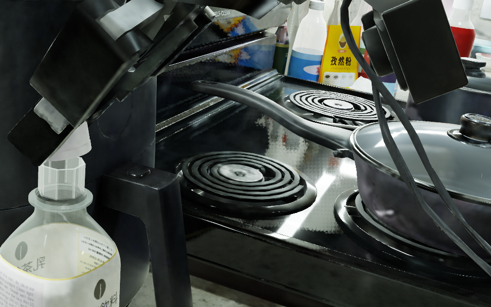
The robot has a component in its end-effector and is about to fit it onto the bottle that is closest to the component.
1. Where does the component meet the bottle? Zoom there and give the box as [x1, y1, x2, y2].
[10, 100, 110, 200]
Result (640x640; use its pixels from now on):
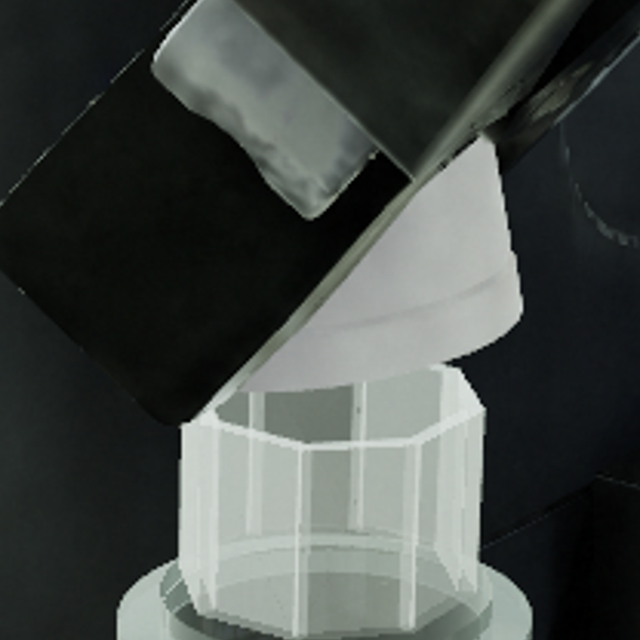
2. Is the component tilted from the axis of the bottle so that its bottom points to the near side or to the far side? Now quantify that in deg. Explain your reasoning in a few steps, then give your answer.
If it were straight, the component would be seen about 69° from end-on
It's seen about 74° from end-on
Its rear end leans 74 - 69 = 5° to the far side, so its bottom points to the near side
Answer: near side, 5°
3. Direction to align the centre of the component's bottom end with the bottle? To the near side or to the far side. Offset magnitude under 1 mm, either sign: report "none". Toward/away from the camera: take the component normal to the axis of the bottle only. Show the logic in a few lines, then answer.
Bottom at [339, 335], bottle at [333, 395]
Gap along the axis ≈ 5.4 mm
Pushed straight on, it lands at [337, 396]
Its miss has a component of 1.3 px to the near side
Scale that way ≈ 4.59 px/mm
Offset = 1.3 / 4.59 = 0.3 mm
Answer: none
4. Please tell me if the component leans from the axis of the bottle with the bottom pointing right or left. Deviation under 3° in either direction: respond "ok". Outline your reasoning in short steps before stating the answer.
Bottom at [339, 335]
10 mm back along its center line: [319, 217]
If it were straight, that would be at [342, 219]
The difference has a component of 23.0 px left
At about 13.05 px/mm, that's 23.0 / 13.05 = 1.8 mm
Its rear end leans asin(1.8 / 10) = 10° that way, so its bottom points right
Answer: right
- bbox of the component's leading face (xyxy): [151, 281, 522, 393]
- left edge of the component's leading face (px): [151, 360]
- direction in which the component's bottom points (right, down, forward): [0.06, 0.95, 0.31]
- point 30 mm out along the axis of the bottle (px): [343, 44]
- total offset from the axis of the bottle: 0.4 mm
